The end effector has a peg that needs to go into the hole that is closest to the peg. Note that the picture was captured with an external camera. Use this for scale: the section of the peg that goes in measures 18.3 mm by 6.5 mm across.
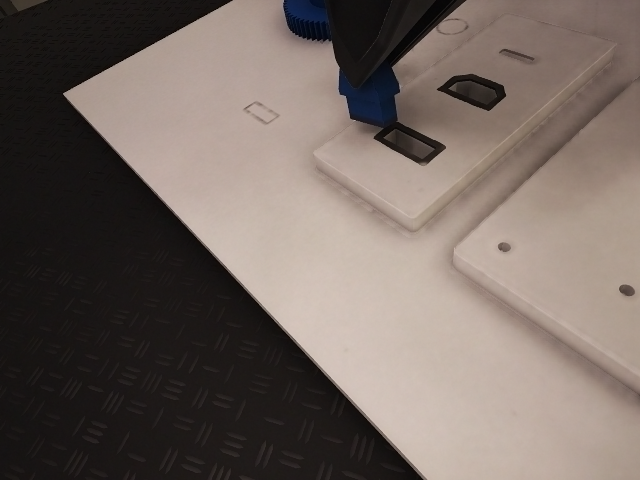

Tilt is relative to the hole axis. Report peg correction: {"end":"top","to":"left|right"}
{"end":"top","to":"right"}

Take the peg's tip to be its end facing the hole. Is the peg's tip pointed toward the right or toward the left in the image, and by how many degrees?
Toward the right, 4°

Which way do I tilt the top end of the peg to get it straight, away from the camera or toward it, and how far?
Toward the camera, 15 degrees

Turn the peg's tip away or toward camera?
away

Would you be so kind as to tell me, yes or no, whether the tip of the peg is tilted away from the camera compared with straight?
No

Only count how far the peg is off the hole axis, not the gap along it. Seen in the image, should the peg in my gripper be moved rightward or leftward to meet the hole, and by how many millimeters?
Rightward, 12 mm

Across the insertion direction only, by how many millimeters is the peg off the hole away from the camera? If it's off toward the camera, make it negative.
+5 mm

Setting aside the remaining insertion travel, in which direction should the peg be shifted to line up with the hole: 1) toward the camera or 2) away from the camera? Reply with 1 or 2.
1
